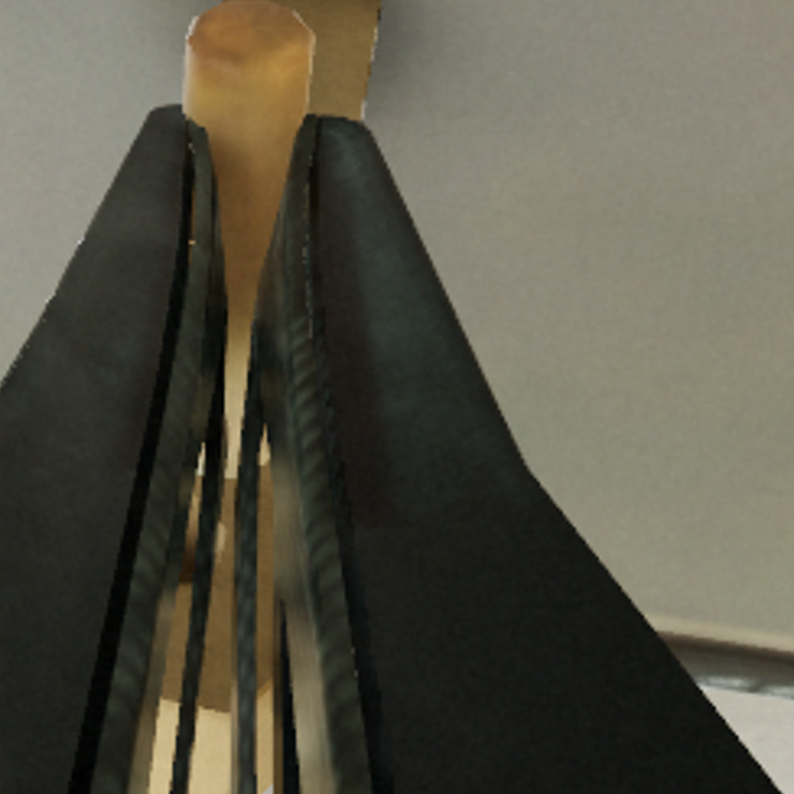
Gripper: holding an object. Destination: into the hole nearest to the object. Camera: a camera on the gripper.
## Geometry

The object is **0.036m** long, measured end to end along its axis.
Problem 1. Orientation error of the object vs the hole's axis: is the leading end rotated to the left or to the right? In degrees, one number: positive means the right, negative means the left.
1

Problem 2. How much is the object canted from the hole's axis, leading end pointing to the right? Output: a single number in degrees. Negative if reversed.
1

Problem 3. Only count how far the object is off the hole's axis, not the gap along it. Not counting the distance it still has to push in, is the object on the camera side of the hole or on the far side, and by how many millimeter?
On the camera side, 3 mm.

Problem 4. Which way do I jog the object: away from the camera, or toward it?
away

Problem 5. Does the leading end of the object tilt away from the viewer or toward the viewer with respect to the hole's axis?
toward

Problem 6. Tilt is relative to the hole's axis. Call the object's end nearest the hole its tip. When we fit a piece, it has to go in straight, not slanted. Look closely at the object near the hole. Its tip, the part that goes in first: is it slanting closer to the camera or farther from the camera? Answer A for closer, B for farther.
A

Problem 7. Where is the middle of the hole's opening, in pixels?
(166, 535)

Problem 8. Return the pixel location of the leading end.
(220, 447)

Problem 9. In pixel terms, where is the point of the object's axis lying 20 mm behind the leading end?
(235, 240)

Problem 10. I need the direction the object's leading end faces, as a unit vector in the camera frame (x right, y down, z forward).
[-0.01, 0.72, 0.69]

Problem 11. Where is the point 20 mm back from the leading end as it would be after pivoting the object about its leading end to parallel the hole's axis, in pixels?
(239, 259)

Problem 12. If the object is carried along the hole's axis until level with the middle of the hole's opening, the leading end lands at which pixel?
(209, 568)
